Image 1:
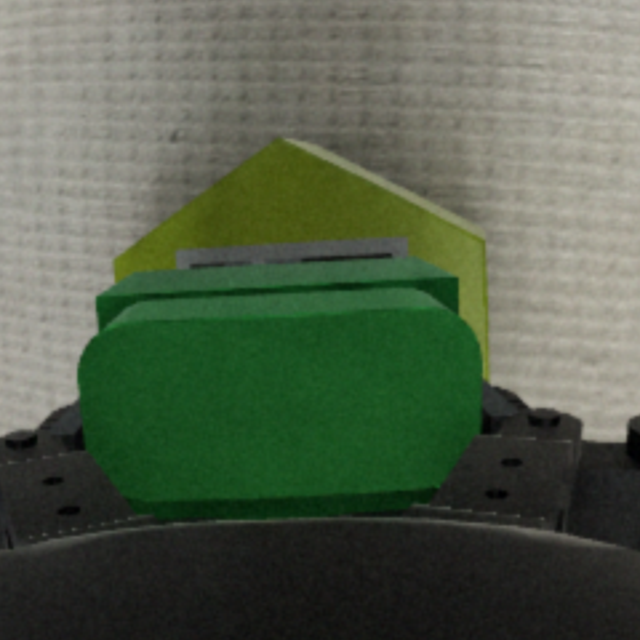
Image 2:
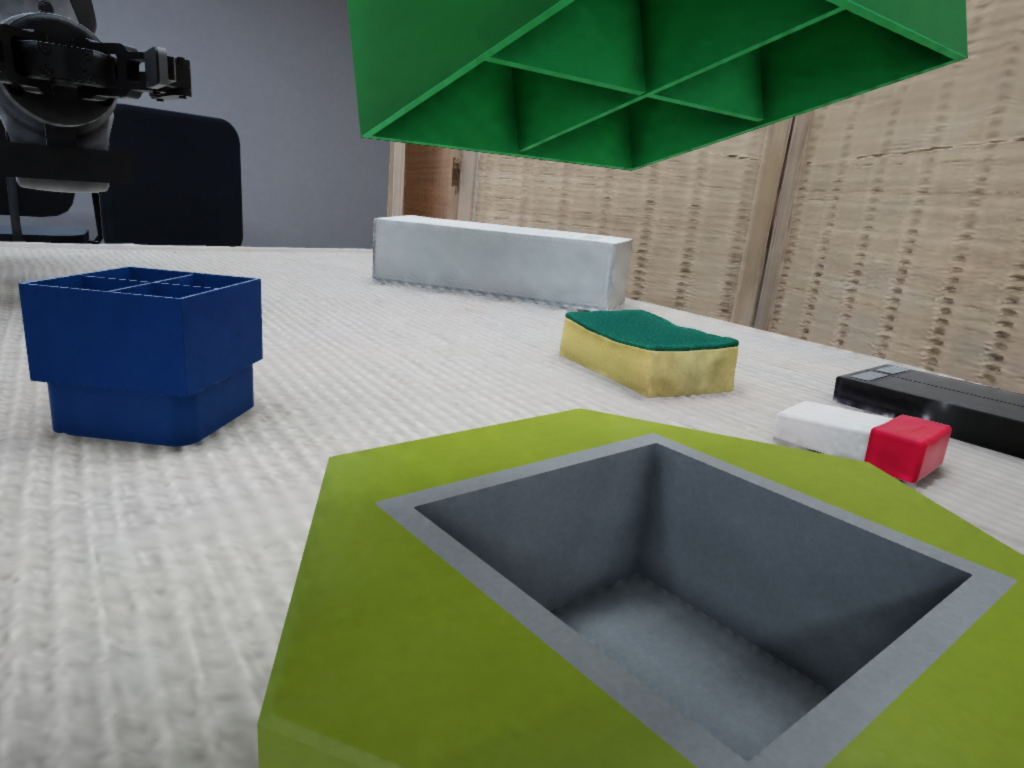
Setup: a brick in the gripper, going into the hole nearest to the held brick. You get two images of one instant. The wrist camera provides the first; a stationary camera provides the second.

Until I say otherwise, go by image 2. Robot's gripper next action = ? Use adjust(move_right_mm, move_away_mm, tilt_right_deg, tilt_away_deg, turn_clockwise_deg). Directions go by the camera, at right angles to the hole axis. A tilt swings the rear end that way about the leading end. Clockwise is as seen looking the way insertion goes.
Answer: adjust(15.3, -3.2, 12, -10, -1)
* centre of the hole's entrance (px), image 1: (294, 360)
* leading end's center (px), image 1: (282, 402)
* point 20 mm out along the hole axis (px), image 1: (278, 376)
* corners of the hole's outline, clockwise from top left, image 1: (189, 263), (392, 253), (400, 458), (208, 454)
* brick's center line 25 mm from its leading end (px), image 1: (283, 439)
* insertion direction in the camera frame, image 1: [0.29, -0.16, 0.94]
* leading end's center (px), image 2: (645, 100)
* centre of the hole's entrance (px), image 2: (683, 539)
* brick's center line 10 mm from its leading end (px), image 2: (641, 30)
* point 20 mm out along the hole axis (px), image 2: (702, 427)
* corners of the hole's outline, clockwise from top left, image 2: (412, 507), (656, 442), (973, 574), (747, 763)
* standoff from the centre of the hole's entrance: 67.9 mm
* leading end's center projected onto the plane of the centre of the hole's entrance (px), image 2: (594, 515)
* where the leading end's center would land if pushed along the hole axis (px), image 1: (337, 339)
